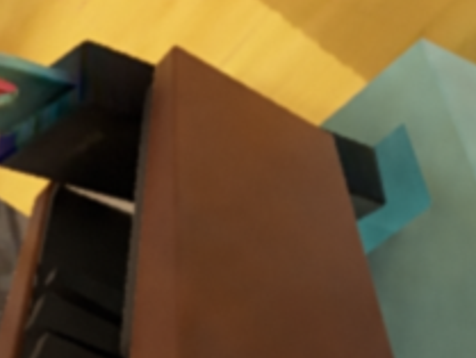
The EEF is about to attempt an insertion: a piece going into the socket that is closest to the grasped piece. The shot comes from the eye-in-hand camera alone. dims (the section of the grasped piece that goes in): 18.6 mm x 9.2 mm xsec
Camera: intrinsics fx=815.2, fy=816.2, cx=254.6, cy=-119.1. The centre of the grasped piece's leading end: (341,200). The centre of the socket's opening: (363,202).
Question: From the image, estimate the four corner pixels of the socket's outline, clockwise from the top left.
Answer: (305,201), (403,122), (433,205), (323,285)
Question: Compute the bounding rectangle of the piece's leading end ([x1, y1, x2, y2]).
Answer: [299, 148, 389, 251]
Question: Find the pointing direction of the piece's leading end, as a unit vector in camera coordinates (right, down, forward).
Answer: [0.75, 0.43, 0.50]
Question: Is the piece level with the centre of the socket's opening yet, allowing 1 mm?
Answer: Yes
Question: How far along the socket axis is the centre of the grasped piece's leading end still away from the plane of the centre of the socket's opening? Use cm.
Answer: 0.04 cm
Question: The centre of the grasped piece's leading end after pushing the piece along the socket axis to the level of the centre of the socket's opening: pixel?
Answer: (343,201)
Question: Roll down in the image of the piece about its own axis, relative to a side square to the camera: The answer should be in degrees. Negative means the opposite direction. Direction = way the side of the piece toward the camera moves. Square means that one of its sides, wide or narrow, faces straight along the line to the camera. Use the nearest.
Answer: -35.5
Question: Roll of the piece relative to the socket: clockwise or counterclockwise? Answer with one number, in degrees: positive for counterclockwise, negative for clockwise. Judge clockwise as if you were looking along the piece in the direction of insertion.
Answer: -6.6
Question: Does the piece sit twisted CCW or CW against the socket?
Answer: It sits twisted 6.6° CW.
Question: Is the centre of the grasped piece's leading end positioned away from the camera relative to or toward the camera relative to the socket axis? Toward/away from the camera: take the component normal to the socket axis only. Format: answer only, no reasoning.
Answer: Away
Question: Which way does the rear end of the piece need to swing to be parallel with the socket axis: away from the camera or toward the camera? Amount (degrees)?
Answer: Away, 1.6°
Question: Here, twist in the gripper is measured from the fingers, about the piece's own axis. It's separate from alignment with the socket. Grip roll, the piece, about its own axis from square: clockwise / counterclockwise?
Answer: Clockwise
